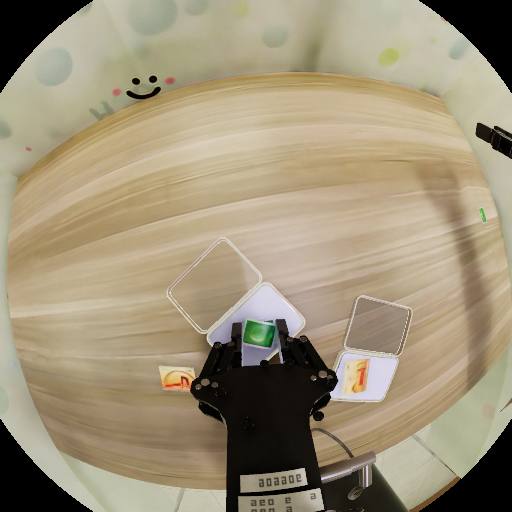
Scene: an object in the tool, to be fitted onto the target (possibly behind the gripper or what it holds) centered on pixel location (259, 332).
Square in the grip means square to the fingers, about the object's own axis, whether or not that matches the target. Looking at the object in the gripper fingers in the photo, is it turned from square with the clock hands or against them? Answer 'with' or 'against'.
with
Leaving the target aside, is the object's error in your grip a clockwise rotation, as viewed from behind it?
Yes
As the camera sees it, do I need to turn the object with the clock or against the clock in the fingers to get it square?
against
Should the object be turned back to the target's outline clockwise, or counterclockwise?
counterclockwise
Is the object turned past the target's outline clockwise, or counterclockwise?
clockwise
